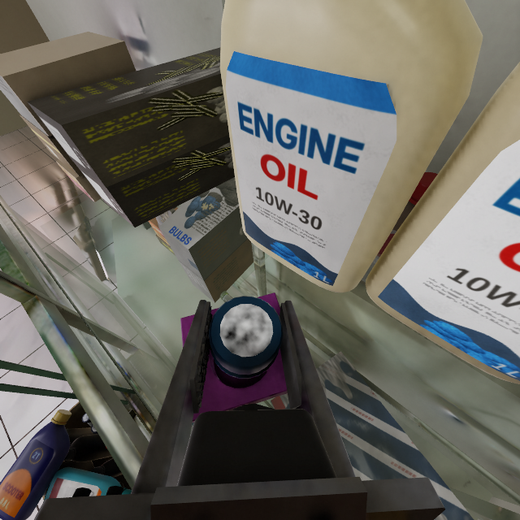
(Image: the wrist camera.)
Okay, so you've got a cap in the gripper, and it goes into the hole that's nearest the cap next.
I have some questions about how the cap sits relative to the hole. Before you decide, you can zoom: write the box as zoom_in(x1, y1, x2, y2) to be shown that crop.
zoom_in(190, 250, 340, 400)
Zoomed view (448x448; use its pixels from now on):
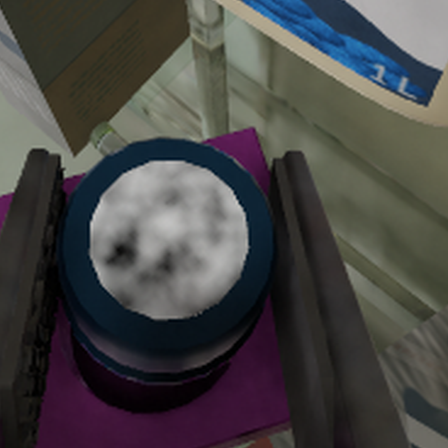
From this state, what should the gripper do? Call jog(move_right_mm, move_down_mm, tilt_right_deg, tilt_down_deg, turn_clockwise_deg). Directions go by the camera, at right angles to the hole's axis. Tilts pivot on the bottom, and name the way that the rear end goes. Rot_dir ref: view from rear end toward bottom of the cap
jog(-5.3, 1.3, -8, -1, 0)
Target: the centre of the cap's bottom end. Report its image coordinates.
[164, 271]
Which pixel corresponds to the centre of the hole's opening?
[151, 305]
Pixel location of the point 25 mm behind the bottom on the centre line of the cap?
[169, 235]
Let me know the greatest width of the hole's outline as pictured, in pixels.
204 px
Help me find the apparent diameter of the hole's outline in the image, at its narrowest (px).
188 px
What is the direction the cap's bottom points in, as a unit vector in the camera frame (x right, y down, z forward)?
[-0.09, 0.54, 0.83]
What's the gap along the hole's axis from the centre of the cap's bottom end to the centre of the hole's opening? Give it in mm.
Hard to tell from nearly end-on: roughly 10 to 28 mm. A side view would settle it.
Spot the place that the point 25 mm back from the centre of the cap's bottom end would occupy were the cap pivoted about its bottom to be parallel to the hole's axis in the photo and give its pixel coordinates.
[150, 231]
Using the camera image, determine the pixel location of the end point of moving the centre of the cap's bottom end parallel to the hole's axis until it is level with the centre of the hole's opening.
[174, 299]
